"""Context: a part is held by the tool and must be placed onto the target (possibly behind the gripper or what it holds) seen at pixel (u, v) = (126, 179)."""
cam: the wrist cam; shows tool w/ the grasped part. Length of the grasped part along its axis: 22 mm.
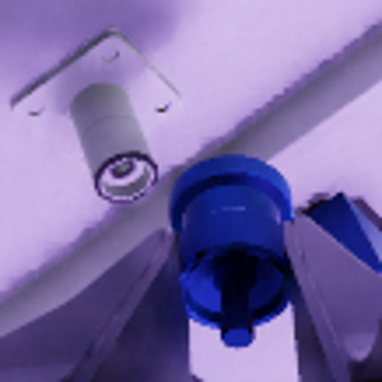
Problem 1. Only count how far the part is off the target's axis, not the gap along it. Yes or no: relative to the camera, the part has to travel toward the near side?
No
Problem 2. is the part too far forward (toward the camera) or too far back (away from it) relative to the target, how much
too far forward, 3.4 mm
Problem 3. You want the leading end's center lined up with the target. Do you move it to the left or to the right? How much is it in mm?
10.9 mm left
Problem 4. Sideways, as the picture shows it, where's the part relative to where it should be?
Too far right
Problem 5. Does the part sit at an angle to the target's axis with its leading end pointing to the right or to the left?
Right
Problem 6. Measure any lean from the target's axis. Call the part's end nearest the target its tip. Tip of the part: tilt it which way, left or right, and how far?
14° to the left
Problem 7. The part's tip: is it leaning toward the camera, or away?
away
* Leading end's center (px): [230, 199]
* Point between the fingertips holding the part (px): [227, 252]
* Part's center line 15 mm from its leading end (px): [234, 289]
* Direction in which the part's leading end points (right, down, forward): [-0.07, -0.60, 0.80]
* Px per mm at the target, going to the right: 7.9
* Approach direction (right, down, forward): [-0.33, -0.61, 0.72]
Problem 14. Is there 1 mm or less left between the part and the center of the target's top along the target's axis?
No
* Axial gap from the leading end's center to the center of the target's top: 13.4 mm
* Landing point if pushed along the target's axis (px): [199, 129]
